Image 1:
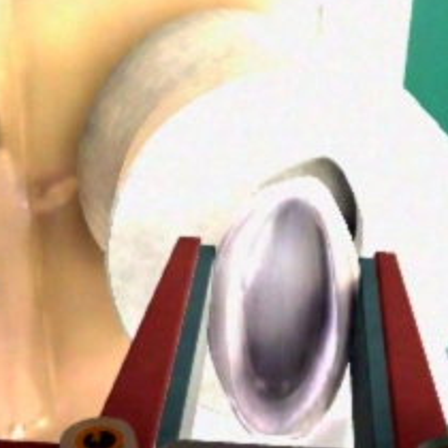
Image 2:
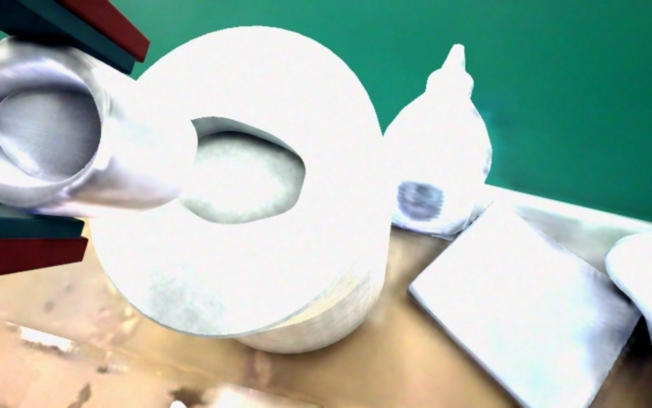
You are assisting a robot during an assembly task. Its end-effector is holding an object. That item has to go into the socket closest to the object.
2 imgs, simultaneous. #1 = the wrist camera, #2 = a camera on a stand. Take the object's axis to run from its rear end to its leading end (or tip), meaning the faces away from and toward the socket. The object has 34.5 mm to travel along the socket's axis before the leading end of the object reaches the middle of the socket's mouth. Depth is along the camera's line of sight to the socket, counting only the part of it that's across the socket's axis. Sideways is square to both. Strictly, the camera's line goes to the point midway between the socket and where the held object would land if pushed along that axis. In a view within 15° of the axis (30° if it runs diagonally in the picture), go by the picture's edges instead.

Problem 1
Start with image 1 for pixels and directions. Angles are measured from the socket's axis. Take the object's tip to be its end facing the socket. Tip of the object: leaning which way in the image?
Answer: Right
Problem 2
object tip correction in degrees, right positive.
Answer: -4
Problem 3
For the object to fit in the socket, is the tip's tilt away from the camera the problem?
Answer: Yes
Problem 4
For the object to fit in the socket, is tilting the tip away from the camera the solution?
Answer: No
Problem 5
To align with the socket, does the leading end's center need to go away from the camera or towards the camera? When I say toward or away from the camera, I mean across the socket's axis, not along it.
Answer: Away
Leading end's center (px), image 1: (284, 290)
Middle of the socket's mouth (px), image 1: (300, 255)
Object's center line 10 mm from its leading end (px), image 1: (283, 304)
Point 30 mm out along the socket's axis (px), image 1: (313, 307)
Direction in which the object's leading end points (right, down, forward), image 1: [-0.08, -0.11, 0.99]
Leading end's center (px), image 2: (101, 145)
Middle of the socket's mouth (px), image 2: (221, 169)
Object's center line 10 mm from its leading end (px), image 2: (50, 130)
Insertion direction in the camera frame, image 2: [0.24, 0.21, 0.95]
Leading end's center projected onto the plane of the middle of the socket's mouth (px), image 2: (196, 188)
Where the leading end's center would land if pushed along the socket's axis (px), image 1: (272, 231)
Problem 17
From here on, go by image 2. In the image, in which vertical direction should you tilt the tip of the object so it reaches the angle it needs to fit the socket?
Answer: Down
